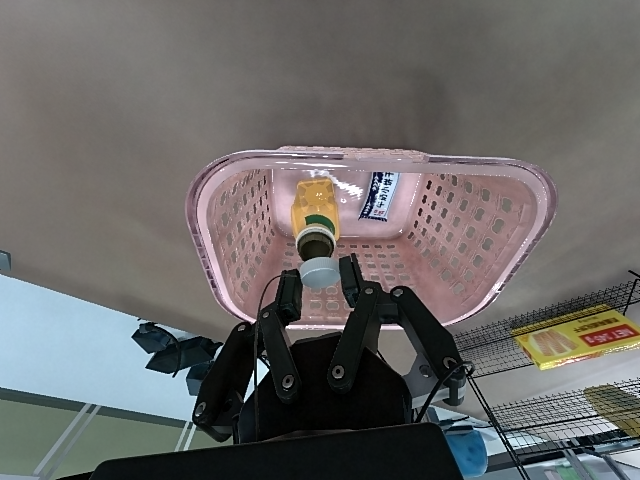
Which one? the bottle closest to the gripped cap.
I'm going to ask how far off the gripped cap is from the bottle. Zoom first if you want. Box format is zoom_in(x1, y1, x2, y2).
zoom_in(260, 200, 360, 300)
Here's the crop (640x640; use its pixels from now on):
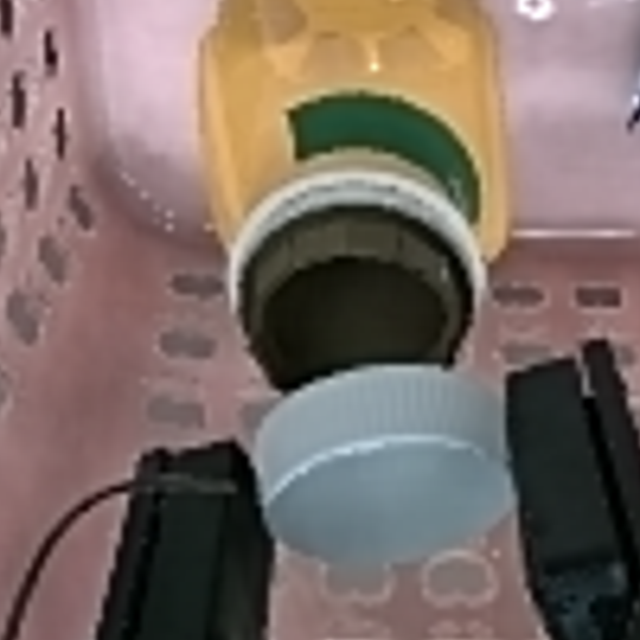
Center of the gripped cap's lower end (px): (381, 435)
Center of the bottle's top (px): (355, 337)
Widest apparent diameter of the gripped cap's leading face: 253 px
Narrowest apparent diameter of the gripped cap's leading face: 131 px
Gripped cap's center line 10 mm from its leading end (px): (389, 493)
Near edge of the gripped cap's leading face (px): (386, 364)
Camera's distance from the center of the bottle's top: 20.2 cm
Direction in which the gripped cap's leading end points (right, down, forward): [-0.12, -0.78, 0.62]
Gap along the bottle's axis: 9.4 mm
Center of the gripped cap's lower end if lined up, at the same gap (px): (355, 375)
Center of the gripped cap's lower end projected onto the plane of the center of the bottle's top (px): (380, 396)
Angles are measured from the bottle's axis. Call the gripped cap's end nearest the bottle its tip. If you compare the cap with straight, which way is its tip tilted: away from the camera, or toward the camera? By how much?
Toward the camera, 18 degrees
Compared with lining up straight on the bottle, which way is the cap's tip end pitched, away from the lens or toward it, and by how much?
Toward the lens, 18°
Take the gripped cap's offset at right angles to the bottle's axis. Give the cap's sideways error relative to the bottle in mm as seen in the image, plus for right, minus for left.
+3.9 mm
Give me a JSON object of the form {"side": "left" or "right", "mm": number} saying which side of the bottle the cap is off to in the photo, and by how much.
{"side": "right", "mm": 3.9}
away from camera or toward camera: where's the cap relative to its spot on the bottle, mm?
away from camera, 11.8 mm
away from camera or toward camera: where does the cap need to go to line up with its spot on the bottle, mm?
toward camera, 11.8 mm
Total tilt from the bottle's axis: 19°
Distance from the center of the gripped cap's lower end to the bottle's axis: 12.4 mm
